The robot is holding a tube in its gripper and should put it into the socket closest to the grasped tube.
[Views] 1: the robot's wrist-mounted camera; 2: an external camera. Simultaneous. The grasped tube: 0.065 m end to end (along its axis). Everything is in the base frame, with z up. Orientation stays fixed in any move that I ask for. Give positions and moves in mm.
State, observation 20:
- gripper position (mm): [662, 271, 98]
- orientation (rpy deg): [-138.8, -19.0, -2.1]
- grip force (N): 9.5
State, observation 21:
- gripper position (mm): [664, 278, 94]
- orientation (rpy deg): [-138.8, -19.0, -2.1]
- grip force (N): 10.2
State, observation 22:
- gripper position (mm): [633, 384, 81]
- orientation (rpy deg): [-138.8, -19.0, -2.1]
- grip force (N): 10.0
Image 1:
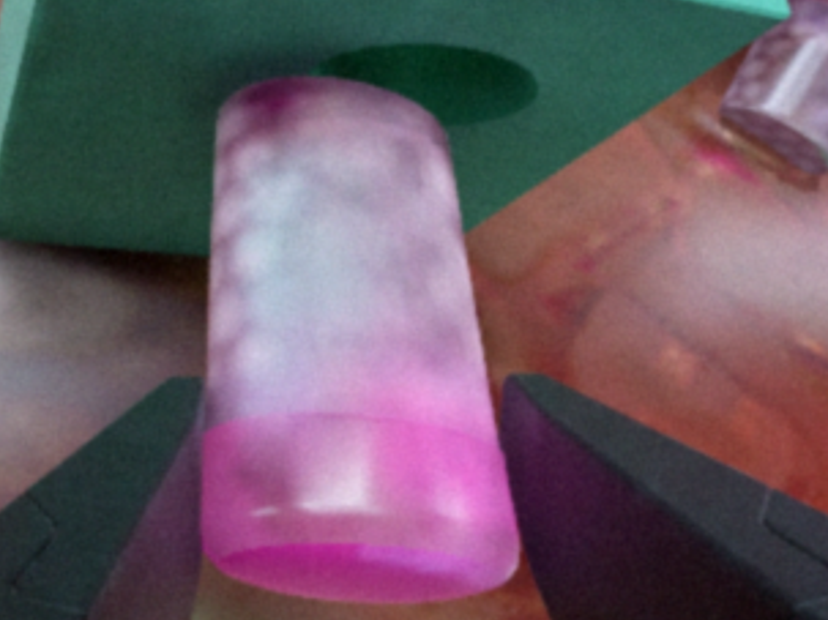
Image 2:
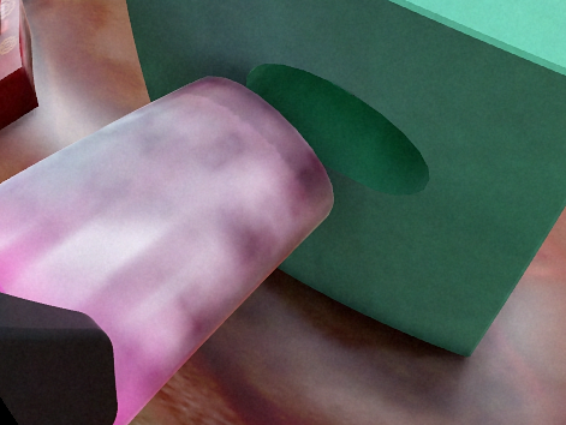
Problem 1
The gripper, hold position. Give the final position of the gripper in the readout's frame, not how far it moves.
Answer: [633, 384, 81]
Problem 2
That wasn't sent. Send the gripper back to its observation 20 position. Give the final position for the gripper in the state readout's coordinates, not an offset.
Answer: [662, 271, 98]
